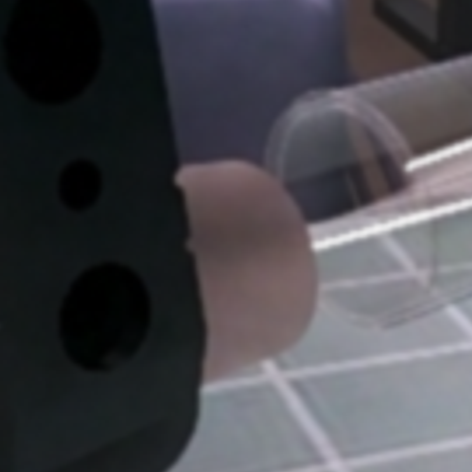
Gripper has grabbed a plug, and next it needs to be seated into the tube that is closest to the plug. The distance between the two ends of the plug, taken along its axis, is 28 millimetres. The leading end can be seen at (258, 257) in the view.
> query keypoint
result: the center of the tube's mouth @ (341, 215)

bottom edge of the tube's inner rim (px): (376, 318)
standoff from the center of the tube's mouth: 4.9 mm
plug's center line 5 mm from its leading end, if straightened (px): (206, 274)
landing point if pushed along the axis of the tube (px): (307, 241)

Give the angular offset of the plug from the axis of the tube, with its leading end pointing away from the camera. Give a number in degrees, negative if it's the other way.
1

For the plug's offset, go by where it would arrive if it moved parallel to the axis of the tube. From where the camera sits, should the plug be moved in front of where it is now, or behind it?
in front

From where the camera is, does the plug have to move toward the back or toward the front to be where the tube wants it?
front

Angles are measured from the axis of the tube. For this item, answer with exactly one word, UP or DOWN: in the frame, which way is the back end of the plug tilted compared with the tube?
UP
